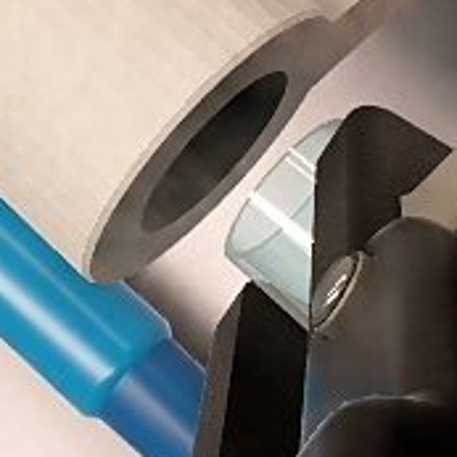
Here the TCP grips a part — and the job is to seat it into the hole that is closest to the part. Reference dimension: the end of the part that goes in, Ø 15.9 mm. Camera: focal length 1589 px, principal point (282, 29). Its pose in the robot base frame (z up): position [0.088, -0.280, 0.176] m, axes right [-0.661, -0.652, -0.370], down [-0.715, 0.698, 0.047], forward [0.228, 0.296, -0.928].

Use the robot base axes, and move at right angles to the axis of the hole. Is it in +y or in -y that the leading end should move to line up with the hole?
-y
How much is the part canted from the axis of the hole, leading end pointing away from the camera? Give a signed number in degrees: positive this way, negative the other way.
+5
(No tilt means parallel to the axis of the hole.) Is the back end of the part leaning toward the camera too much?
Yes
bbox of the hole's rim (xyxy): [140, 71, 286, 232]
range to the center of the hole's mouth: 12.8 cm
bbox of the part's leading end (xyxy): [224, 118, 347, 260]
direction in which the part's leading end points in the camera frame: [-0.73, -0.59, 0.34]
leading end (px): (287, 190)
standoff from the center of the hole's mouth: 4.2 mm
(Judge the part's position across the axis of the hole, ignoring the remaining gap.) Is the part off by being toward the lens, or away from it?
Away from the lens, 11.0 mm.
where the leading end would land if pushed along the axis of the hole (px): (251, 158)
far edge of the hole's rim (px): (234, 167)
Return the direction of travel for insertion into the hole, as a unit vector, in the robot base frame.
[0.99, 0.12, 0.00]
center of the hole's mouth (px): (215, 152)
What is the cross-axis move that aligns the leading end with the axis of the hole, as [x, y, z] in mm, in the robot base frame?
[0.3, -2.4, 10.8]
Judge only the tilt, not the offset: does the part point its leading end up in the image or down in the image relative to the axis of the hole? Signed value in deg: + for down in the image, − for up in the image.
+1
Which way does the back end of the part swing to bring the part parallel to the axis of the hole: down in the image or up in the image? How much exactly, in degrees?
1° down
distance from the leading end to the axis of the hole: 11.1 mm
